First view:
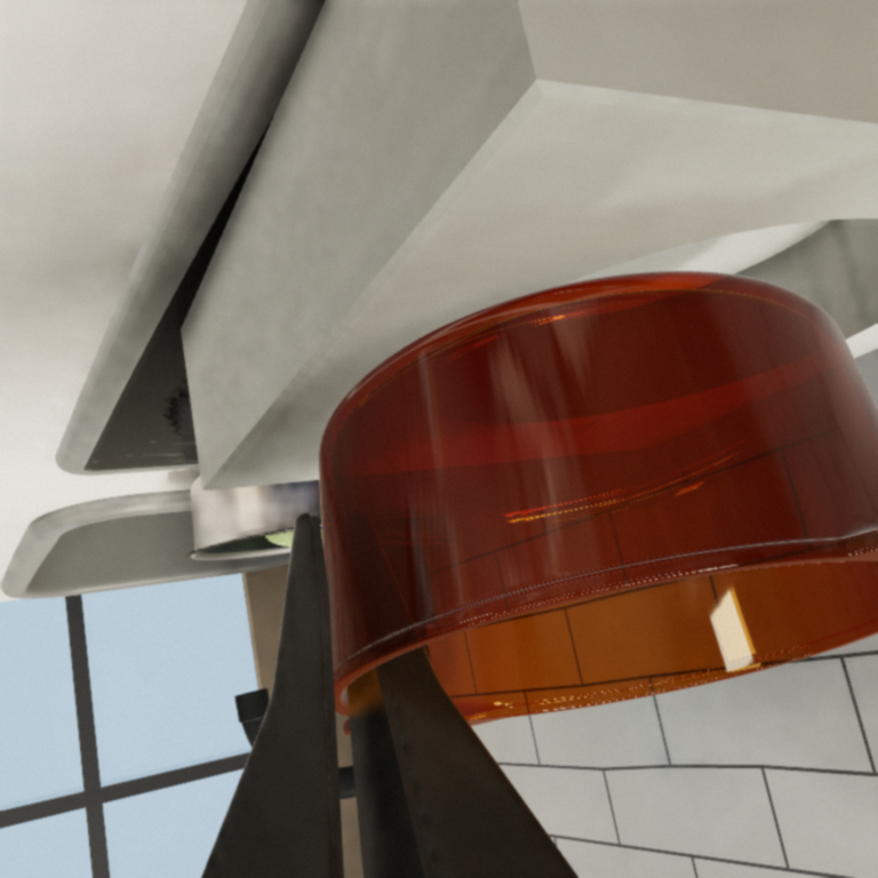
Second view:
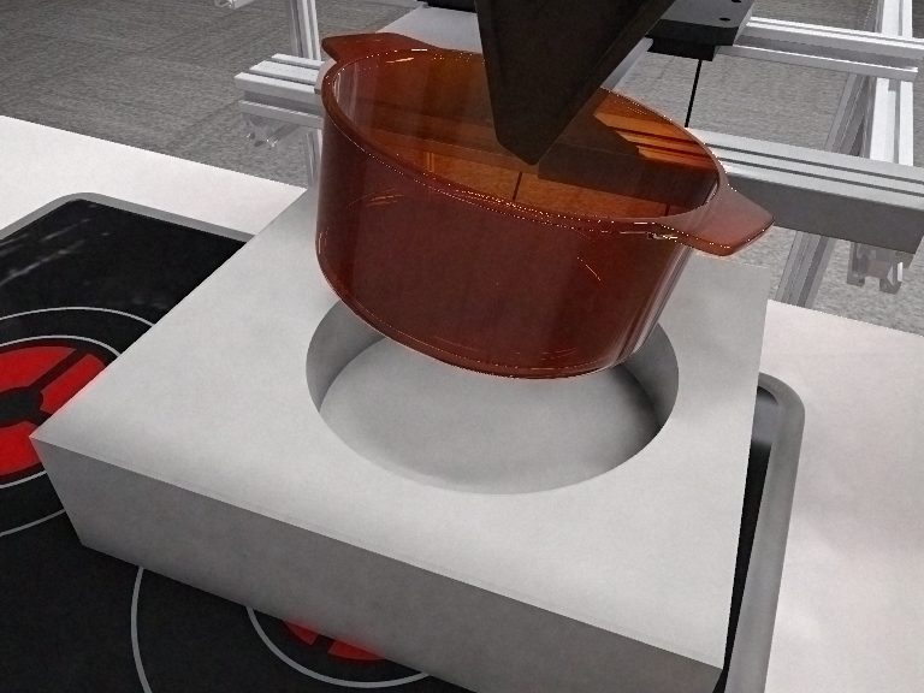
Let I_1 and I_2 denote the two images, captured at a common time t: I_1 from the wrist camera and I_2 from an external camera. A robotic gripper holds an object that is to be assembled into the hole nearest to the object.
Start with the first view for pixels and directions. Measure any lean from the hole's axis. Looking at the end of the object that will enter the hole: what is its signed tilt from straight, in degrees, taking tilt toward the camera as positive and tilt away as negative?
-12°
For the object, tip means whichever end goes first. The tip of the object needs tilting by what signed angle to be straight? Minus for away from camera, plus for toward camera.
+12°
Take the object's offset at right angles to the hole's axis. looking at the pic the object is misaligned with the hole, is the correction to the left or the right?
to the right
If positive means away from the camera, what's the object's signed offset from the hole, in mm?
-5 mm
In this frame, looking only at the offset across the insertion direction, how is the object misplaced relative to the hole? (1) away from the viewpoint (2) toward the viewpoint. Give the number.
2
